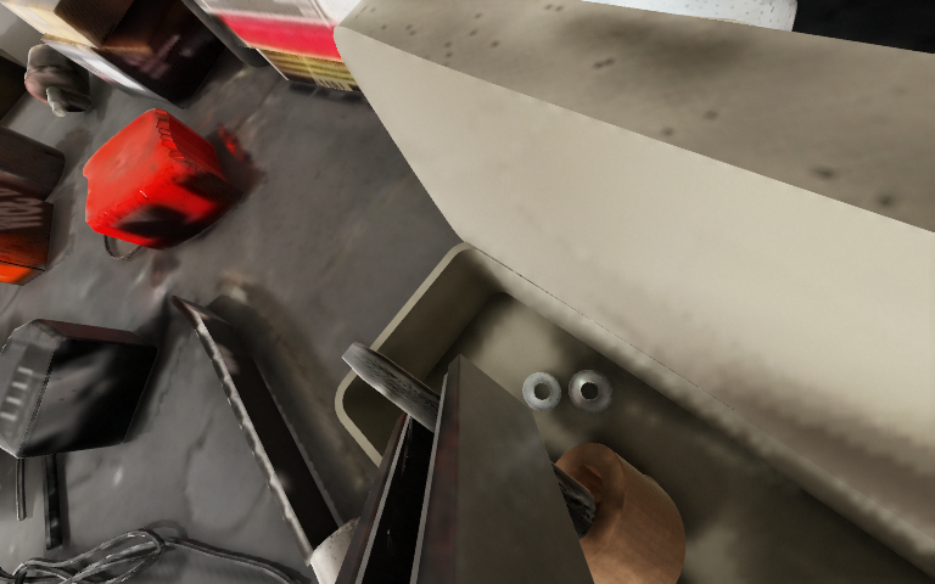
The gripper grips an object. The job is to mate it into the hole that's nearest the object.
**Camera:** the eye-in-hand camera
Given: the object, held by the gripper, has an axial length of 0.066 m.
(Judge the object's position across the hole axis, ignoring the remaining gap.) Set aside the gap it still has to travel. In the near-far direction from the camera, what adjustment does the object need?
Move it farther from the camera.
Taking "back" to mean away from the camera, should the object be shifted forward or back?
back
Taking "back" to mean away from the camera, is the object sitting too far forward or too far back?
too far forward
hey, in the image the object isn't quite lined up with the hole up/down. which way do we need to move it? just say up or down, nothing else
up
